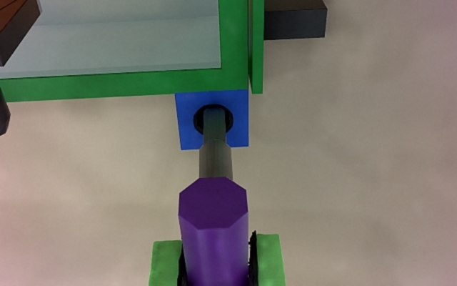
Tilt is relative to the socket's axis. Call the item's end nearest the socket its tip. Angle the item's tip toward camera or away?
away
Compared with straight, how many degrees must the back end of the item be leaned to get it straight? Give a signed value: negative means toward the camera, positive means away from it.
-4.3°
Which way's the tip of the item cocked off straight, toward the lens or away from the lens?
Toward
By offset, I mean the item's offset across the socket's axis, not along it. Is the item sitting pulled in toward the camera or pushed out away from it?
Pulled in toward the camera, 4.4 mm.
